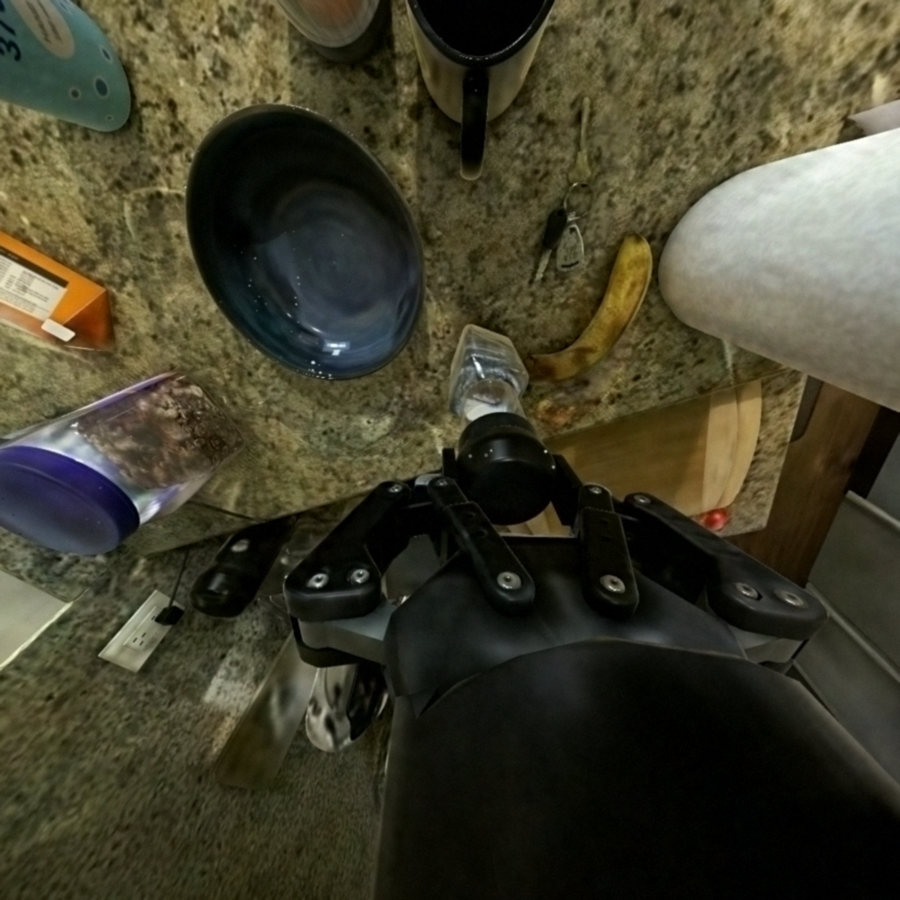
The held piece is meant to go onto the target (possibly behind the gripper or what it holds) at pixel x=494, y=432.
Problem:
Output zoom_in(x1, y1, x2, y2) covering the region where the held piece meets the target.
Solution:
zoom_in(390, 350, 580, 540)
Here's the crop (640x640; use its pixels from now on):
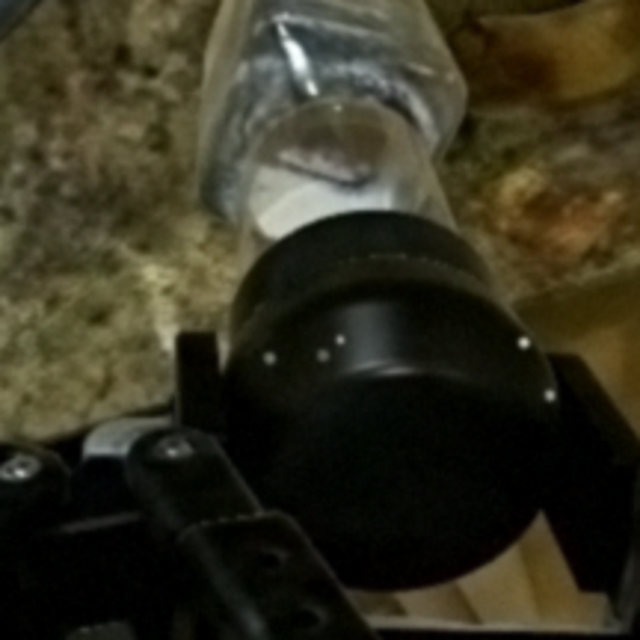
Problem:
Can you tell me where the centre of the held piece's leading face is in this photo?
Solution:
[362, 328]
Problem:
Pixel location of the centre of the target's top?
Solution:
[351, 278]
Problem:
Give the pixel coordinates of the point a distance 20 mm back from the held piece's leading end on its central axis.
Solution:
[376, 399]
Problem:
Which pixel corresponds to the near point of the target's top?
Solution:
[333, 181]
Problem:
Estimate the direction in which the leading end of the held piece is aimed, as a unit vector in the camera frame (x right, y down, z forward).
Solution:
[0.02, -0.58, 0.82]
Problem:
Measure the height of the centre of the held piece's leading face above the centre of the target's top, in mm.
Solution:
22.3
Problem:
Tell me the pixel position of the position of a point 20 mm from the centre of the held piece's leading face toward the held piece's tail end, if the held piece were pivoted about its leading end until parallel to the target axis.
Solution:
[375, 397]
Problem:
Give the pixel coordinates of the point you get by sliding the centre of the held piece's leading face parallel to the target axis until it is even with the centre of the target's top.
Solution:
[351, 264]
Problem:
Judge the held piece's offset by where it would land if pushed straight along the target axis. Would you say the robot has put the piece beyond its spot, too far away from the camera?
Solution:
No
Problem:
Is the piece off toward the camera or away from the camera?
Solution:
toward the camera
